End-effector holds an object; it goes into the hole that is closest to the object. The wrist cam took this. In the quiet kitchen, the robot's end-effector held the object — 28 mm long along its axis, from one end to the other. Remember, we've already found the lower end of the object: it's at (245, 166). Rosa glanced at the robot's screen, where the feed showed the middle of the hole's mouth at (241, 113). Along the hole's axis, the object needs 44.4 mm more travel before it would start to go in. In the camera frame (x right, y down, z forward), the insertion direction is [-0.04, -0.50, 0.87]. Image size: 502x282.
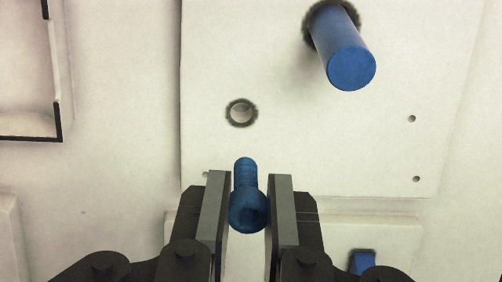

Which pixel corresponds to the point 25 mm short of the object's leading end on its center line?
(247, 212)

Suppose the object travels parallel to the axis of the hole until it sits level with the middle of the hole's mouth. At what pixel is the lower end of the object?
(241, 107)

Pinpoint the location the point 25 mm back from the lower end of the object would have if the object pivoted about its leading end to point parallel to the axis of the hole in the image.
(248, 211)

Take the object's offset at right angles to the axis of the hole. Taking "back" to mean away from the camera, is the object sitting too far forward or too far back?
too far forward

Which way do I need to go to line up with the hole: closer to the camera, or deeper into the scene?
Deeper into the scene.

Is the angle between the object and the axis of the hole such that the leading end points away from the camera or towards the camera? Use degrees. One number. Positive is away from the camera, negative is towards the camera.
0

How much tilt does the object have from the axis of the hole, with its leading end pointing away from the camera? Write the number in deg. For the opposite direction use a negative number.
0
